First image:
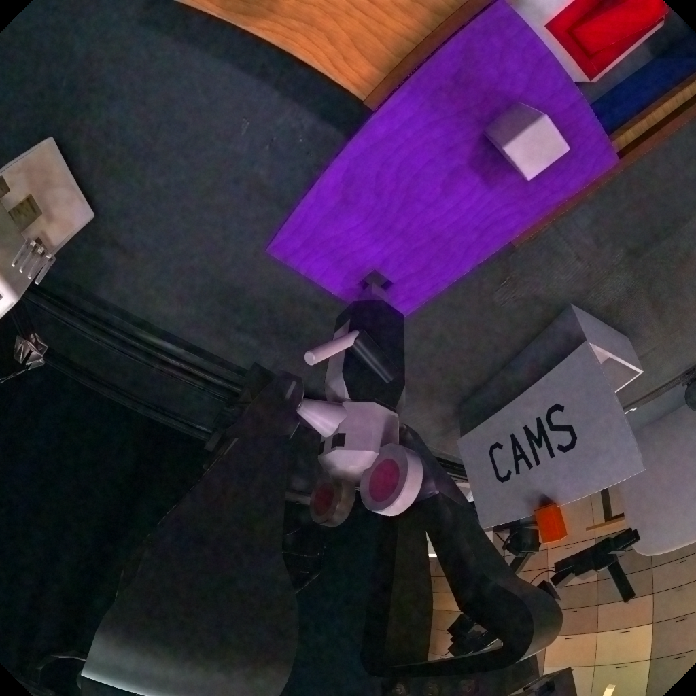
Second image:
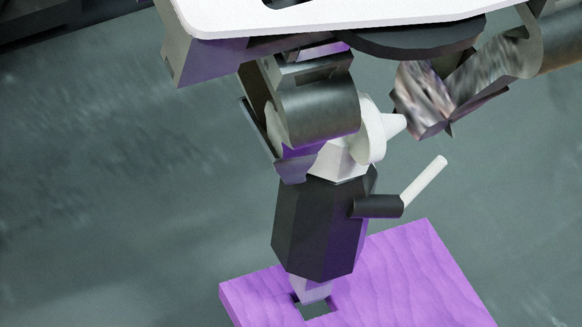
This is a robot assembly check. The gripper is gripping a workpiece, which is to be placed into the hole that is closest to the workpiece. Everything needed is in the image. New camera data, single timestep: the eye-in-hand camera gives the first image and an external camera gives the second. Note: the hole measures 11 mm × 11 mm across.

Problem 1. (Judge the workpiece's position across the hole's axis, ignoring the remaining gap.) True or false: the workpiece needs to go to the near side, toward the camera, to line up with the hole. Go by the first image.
True

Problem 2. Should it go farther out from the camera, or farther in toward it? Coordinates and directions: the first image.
Farther in toward the camera, 2.1 mm.

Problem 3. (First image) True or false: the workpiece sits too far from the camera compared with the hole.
True

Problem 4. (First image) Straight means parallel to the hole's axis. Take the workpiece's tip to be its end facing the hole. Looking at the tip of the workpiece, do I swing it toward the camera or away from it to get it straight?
Toward

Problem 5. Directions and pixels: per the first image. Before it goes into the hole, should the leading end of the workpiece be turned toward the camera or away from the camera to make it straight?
toward
